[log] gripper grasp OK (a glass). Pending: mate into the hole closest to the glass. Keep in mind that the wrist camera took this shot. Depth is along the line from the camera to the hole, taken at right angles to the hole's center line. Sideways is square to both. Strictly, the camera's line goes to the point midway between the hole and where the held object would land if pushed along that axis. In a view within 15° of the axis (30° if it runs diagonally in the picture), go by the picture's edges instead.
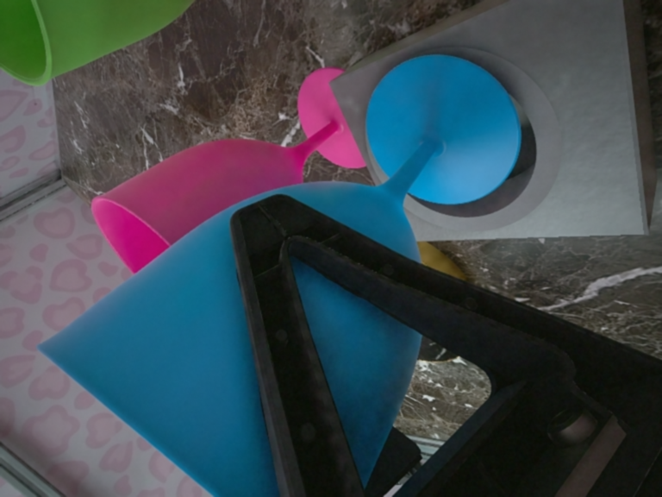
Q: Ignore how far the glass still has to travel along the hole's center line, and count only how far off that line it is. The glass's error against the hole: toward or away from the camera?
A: Toward
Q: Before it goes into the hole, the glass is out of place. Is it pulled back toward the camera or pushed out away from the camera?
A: Pulled back
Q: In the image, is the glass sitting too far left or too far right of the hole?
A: Left
